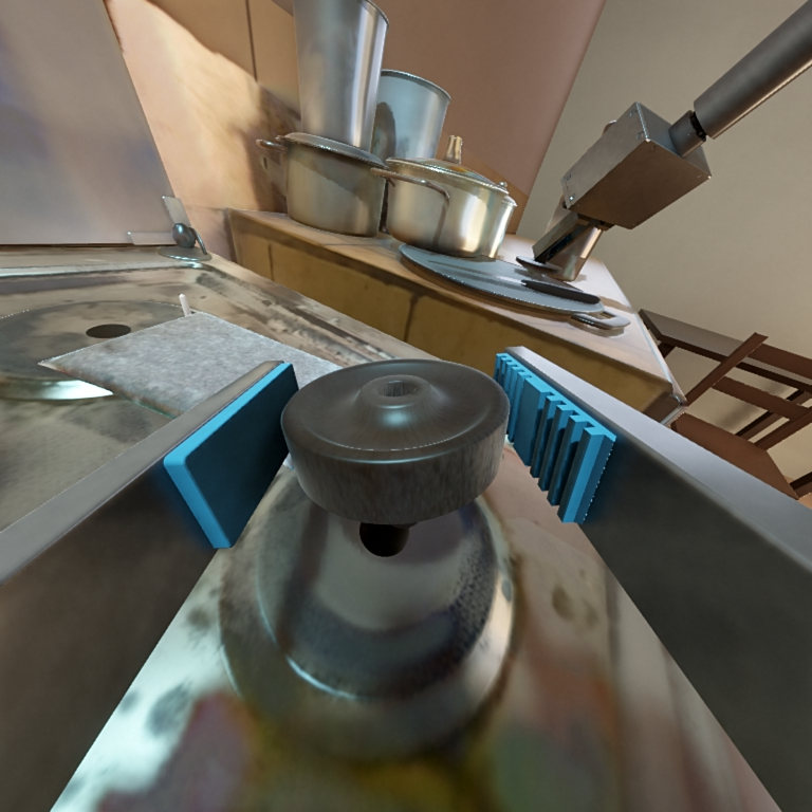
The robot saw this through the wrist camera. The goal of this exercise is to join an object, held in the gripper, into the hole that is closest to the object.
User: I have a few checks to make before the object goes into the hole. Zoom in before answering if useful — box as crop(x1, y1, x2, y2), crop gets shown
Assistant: crop(300, 390, 500, 590)
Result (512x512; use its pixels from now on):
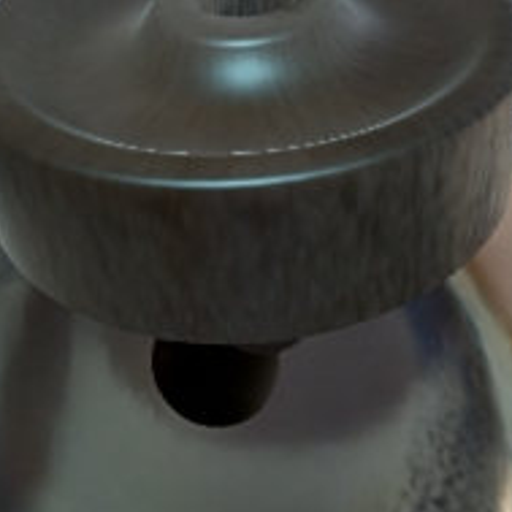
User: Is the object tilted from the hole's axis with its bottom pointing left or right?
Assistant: Right
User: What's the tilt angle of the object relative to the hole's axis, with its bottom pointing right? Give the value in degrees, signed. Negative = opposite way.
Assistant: 17
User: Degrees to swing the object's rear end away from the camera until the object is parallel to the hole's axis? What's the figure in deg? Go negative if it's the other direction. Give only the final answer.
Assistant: -6
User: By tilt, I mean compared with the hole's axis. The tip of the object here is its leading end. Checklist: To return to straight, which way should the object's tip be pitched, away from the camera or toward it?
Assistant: The tip should be pitched 6° away from the camera.
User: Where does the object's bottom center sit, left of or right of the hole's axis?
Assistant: Right
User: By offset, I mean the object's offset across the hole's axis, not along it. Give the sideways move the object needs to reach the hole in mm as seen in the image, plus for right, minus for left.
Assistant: -5.1 mm
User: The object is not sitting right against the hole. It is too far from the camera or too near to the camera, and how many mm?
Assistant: Too far from the camera, by 1.9 mm.
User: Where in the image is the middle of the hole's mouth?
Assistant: [216, 357]
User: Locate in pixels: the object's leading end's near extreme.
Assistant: [250, 357]
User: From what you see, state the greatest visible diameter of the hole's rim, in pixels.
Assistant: 132 px
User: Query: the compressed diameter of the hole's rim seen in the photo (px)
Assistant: 127 px
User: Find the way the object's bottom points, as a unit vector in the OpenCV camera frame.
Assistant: [0.05, 0.88, 0.47]
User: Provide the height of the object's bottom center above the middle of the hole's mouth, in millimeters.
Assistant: 14.3 mm
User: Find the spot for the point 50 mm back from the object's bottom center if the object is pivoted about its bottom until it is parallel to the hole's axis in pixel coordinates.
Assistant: [361, 78]
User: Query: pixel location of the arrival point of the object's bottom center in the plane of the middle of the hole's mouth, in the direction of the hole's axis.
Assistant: [249, 359]
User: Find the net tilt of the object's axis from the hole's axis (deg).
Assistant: 18°
